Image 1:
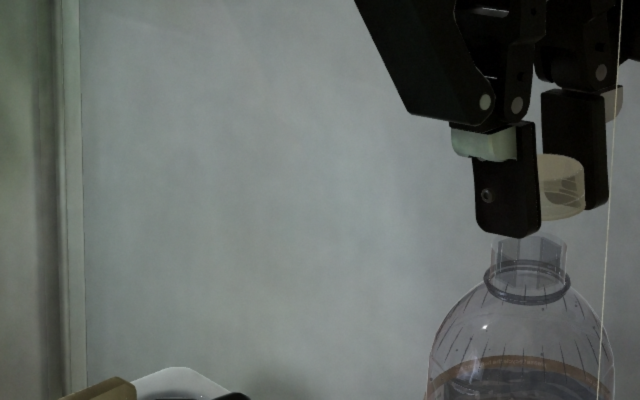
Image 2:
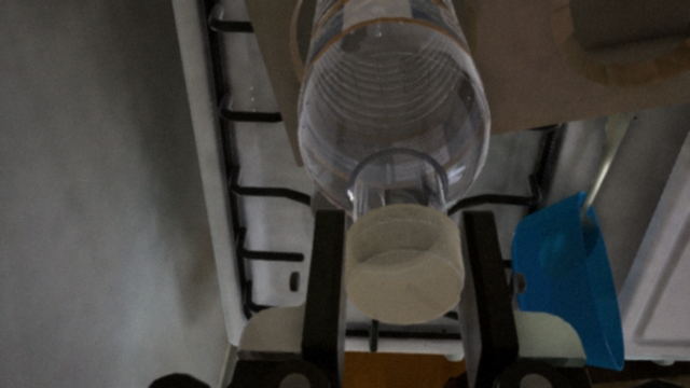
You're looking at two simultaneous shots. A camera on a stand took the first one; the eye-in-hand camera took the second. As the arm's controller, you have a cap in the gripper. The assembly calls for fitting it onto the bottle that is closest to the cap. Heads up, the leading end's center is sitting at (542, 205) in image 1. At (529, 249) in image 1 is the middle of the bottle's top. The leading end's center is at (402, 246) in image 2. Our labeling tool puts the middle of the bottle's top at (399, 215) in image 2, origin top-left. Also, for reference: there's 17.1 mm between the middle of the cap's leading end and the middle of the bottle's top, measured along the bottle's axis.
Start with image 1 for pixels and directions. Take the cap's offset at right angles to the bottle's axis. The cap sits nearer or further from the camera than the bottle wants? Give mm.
Nearer, 2.4 mm.
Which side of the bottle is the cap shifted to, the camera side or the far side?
The camera side, 2.4 mm.
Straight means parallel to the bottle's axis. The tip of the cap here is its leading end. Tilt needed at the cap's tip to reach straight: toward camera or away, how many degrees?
Away, 4.0°
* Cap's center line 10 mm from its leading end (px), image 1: (542, 176)
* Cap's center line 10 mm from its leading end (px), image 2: (404, 279)
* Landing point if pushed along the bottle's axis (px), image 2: (399, 203)
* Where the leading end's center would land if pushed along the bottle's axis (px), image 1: (539, 253)
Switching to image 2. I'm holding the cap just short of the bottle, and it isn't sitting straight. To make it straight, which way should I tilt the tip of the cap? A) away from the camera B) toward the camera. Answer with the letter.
A
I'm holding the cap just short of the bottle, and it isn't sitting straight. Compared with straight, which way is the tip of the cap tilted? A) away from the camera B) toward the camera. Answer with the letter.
B
